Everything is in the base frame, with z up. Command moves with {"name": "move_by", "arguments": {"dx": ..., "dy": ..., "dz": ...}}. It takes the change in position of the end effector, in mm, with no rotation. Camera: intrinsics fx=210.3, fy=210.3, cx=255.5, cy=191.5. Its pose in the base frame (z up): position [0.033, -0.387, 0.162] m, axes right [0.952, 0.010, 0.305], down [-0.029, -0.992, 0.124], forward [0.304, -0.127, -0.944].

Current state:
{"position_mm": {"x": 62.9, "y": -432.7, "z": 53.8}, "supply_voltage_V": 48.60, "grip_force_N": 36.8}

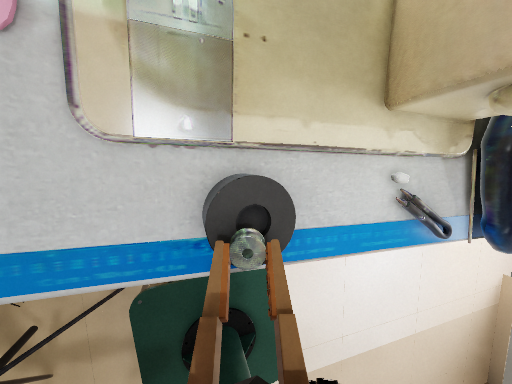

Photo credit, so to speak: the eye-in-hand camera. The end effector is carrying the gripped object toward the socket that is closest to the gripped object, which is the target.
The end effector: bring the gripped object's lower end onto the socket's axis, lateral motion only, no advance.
{"name": "move_by", "arguments": {"dx": 9.2, "dy": 7.4, "dz": 0.0}}
